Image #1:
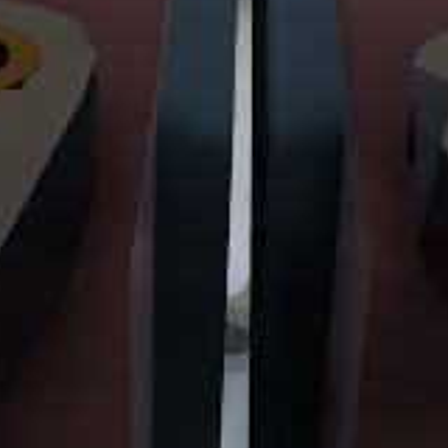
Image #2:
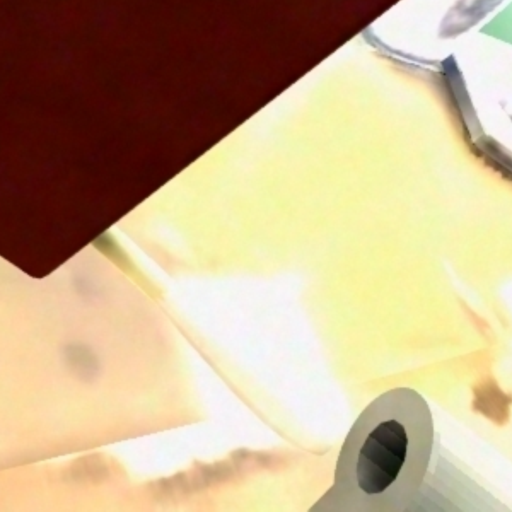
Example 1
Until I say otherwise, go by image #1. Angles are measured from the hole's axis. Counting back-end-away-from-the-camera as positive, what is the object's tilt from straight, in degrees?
-14 degrees
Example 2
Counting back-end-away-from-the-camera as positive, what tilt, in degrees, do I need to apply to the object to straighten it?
14 degrees
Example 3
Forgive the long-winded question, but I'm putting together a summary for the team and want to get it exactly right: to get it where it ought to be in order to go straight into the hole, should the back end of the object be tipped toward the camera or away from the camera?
Away
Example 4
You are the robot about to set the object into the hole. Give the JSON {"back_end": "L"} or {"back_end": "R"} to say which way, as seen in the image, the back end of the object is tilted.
{"back_end": "L"}
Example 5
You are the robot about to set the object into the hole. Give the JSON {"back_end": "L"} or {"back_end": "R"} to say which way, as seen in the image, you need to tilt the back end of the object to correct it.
{"back_end": "R"}
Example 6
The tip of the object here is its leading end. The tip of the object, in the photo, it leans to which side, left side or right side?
right
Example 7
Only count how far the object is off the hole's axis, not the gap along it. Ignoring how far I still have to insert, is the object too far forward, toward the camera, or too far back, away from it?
It's too far back.
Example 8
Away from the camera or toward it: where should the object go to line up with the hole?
Toward it
